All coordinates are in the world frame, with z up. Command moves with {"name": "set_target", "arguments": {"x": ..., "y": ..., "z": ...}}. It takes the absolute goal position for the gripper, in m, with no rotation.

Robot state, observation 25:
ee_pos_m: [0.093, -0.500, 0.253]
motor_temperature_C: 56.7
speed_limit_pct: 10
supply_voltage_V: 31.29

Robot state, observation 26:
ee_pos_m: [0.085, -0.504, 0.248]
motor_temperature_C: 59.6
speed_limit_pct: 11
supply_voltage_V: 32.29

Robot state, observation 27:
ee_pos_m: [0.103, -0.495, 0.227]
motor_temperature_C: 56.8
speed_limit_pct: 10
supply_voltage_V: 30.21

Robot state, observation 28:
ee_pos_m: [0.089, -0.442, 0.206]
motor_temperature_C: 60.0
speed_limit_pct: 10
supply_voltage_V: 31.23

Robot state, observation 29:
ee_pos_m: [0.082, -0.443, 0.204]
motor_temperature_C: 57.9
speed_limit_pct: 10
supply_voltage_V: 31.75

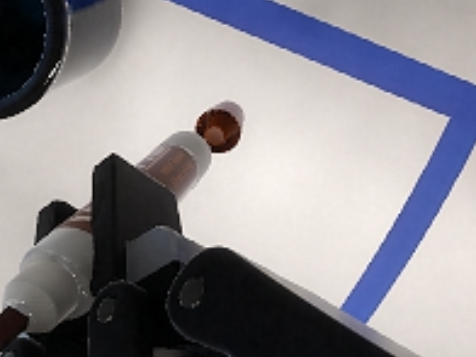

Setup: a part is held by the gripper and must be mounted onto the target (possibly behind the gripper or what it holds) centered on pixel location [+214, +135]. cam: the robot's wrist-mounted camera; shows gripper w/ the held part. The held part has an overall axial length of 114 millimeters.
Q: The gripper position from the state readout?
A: [0.082, -0.443, 0.204]
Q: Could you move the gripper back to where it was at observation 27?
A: {"name": "set_target", "arguments": {"x": 0.103, "y": -0.495, "z": 0.227}}
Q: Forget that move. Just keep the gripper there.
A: {"name": "set_target", "arguments": {"x": 0.082, "y": -0.443, "z": 0.204}}
